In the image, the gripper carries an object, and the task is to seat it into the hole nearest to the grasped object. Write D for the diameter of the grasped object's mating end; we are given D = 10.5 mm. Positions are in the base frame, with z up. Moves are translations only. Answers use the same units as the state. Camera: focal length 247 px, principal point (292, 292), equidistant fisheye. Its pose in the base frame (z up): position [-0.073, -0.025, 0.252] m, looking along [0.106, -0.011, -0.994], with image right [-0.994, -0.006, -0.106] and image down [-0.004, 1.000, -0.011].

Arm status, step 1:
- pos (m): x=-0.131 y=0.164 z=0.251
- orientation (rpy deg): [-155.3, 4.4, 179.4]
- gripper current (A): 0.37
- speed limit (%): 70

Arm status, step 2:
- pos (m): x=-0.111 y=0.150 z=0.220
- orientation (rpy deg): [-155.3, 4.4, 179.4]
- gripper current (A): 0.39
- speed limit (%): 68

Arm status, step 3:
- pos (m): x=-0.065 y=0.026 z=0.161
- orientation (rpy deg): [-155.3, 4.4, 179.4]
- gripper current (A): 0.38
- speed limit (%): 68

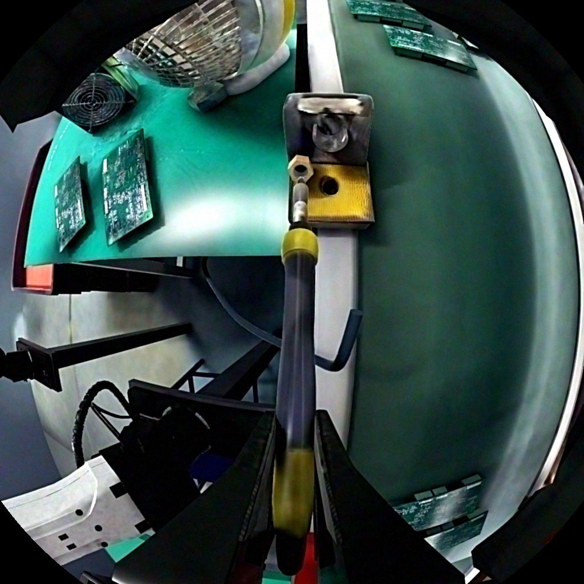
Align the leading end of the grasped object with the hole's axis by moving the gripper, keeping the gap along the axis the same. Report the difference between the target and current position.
x=0.001 y=0.002 z=-0.002

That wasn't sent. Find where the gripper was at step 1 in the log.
x=-0.131 y=0.164 z=0.251

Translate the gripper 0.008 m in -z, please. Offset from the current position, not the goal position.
x=0.000 y=0.000 z=-0.008
